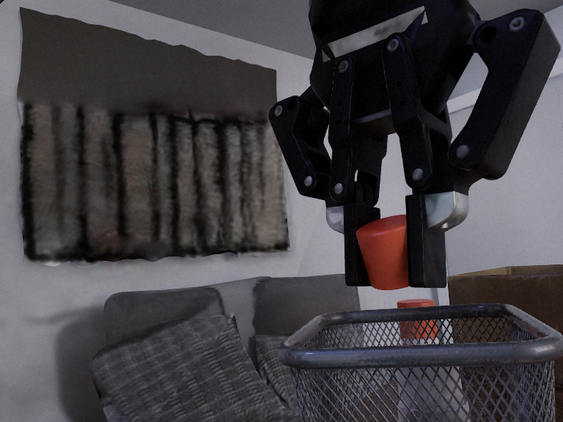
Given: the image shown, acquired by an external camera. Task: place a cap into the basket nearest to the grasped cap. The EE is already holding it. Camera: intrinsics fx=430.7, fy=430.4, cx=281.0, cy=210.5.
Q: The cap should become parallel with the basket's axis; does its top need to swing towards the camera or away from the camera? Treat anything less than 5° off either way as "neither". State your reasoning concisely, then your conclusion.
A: If it were straight, the cap would be seen about 87° from end-on
It's seen about 70° from end-on
Its top leans 87 - 70 = 17° towards the camera, so its leading end points away from the camera
Answer: away

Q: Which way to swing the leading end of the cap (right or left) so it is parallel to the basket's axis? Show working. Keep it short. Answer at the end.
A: Leading end at [400, 277]
20 mm back along its center line: [387, 235]
If it were straight, that would be at [395, 232]
The difference has a component of 7.6 px left
At about 2.32 px/mm, that's 7.6 / 2.32 = 3.3 mm
Its top leans asin(3.3 / 20) = 9° that way, so its leading end points right
Answer: left

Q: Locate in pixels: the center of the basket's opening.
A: [407, 323]

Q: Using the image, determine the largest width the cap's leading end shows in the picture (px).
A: 62 px

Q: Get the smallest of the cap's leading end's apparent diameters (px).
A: 21 px

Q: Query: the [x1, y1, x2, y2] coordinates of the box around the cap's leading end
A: [371, 265, 431, 290]

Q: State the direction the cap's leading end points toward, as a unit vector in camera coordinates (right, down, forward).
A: [0.31, 0.94, 0.13]

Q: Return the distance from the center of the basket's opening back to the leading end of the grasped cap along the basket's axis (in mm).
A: 20.2 mm

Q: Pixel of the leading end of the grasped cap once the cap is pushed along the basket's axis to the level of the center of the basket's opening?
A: [405, 323]
